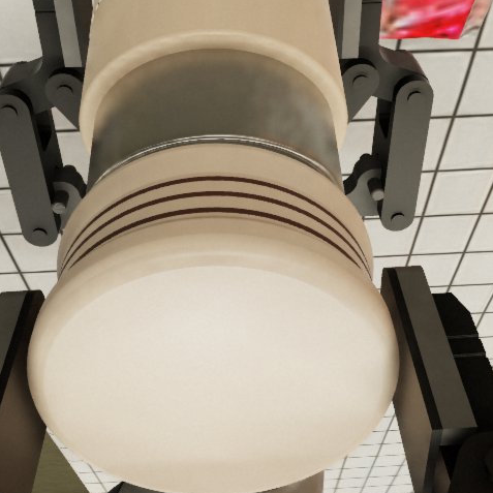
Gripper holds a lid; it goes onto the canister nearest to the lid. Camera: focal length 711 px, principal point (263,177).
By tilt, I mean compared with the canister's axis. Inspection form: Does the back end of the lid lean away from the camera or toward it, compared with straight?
The back end leans 19° toward the camera.
